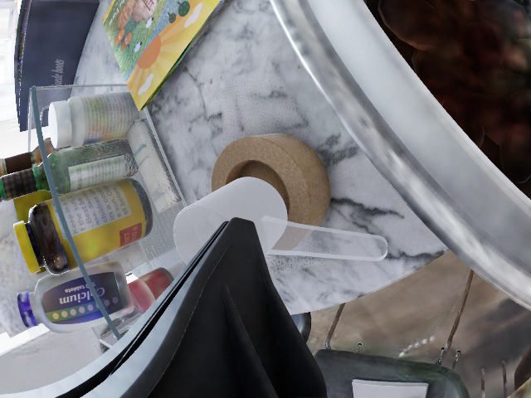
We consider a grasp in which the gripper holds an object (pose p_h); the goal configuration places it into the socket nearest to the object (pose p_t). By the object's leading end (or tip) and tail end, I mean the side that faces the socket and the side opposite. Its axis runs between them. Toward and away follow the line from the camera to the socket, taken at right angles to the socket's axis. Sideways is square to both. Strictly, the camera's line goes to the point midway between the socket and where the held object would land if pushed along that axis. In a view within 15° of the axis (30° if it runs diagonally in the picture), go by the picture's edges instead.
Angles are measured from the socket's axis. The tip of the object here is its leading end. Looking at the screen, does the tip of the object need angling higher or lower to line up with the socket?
Lower
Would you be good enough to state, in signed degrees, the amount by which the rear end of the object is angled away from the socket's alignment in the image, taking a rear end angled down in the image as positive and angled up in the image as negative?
+7°
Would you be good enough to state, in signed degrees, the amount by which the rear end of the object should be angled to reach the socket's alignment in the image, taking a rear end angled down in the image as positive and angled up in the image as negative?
-7°
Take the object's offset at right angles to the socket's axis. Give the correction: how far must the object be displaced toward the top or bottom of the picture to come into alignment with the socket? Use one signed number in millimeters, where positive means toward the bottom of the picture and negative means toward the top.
-6.5 mm
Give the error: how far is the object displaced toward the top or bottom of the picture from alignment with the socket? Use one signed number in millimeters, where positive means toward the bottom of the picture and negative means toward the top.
+6.5 mm
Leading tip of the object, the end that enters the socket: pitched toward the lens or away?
Away
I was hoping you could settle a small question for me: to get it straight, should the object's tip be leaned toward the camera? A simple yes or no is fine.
Yes
